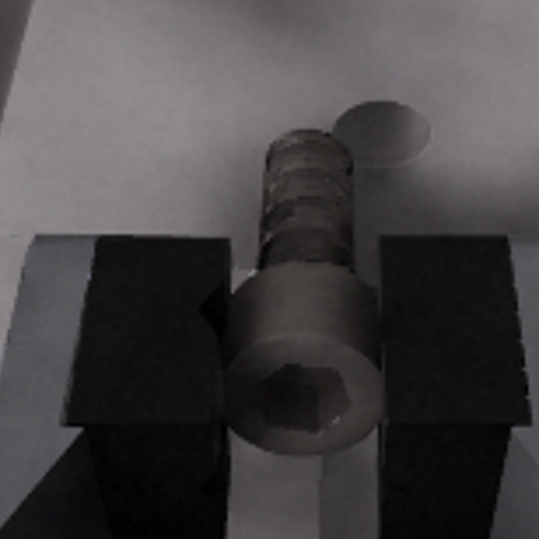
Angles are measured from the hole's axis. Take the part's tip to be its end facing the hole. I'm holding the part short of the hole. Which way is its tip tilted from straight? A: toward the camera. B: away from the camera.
B
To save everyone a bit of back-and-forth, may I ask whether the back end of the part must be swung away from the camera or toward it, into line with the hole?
Away
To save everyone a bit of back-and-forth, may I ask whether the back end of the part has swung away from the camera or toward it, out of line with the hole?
Toward
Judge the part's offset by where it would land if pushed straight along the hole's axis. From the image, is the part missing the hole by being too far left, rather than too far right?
Yes
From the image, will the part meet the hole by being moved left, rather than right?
No
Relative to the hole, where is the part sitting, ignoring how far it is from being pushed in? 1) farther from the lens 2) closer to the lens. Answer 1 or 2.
1
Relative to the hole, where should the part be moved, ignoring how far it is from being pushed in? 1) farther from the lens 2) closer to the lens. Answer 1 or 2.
2
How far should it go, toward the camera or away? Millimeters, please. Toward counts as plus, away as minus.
+1.7 mm
